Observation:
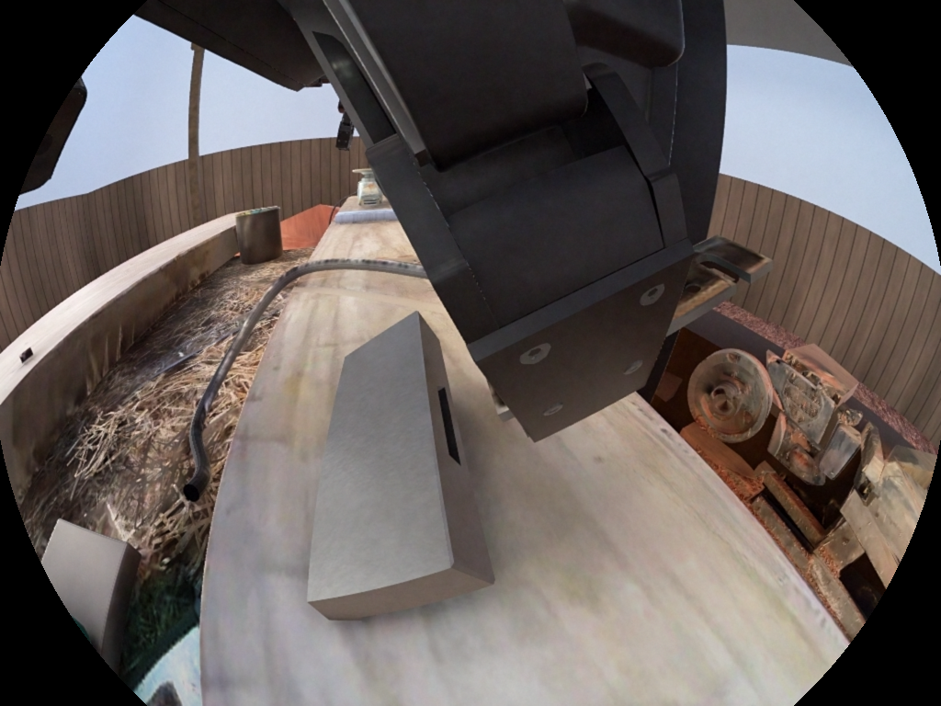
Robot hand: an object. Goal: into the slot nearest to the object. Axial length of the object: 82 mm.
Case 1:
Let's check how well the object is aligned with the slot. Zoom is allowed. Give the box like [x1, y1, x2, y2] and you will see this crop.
[290, 90, 730, 530]
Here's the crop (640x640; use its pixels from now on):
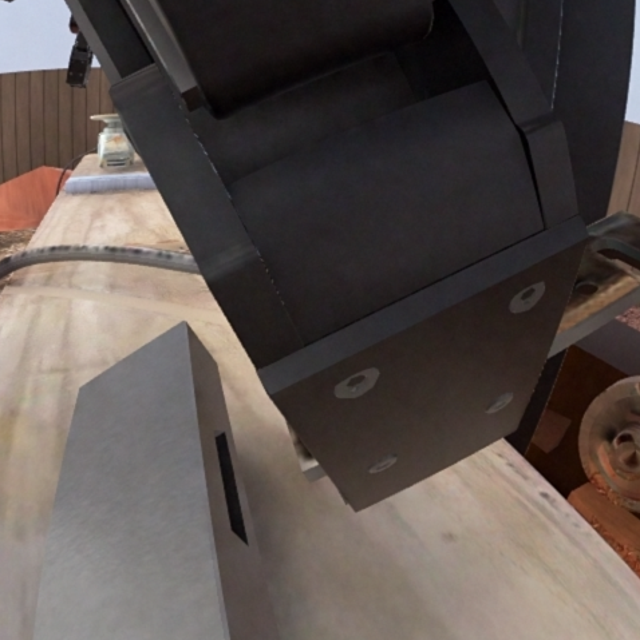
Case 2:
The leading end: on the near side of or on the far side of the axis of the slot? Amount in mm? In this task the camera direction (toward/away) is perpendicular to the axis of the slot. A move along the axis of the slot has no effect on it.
Near side, 0.3 mm
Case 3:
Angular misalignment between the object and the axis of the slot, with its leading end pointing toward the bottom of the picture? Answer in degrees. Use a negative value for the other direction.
-2.8
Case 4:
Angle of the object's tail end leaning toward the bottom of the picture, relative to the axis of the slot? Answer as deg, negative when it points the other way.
2.8
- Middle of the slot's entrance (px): (228,474)
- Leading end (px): (287,422)
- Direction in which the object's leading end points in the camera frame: [-0.88, 0.45, 0.12]
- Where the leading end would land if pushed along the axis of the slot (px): (219,460)
